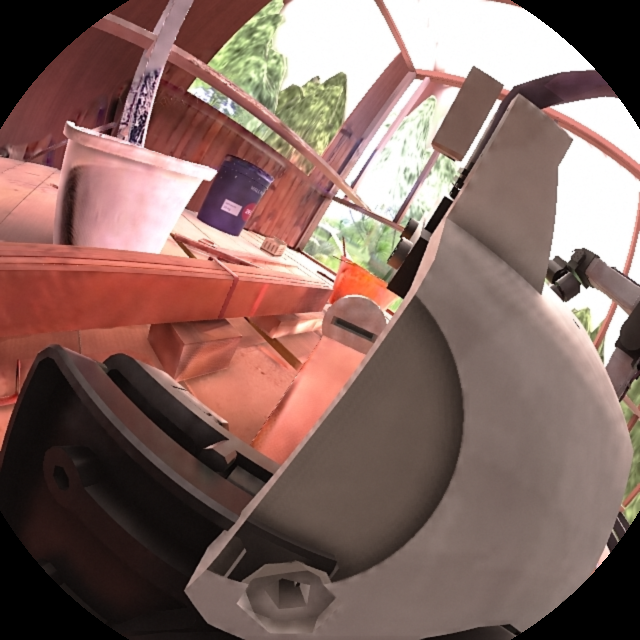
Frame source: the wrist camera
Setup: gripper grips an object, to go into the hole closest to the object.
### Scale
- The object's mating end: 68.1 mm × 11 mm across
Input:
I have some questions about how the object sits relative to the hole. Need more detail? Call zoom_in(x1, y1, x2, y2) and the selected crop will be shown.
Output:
zoom_in(270, 280, 410, 420)
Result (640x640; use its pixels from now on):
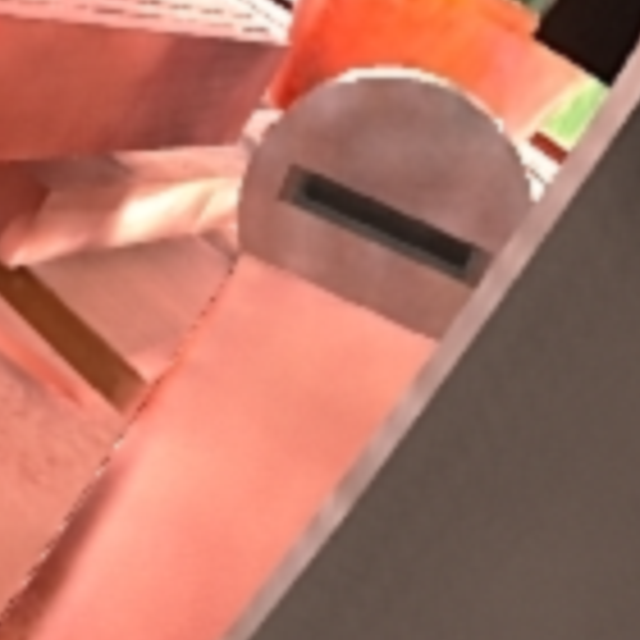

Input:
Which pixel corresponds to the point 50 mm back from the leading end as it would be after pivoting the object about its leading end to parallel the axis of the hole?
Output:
[360, 427]

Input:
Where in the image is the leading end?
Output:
[373, 337]

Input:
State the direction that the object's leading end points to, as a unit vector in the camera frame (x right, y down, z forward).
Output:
[0.21, -0.26, 0.94]

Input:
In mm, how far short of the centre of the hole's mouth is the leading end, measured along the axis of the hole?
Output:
Unclear from nearly end-on: roughly 138 to 182 mm. A look from the side would settle it.

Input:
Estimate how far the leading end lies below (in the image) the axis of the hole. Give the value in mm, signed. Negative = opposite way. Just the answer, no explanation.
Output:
-16.5

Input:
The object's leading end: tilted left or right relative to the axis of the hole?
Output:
Right

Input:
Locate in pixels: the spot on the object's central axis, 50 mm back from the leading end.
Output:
[347, 441]

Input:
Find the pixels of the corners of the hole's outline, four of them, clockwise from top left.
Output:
[304, 170], [479, 250], [464, 281], [290, 202]

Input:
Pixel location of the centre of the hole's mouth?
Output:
[385, 226]

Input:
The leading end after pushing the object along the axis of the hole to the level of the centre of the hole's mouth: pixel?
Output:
[395, 182]

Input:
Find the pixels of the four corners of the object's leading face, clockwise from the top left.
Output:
[243, 249], [522, 380], [499, 420], [224, 291]
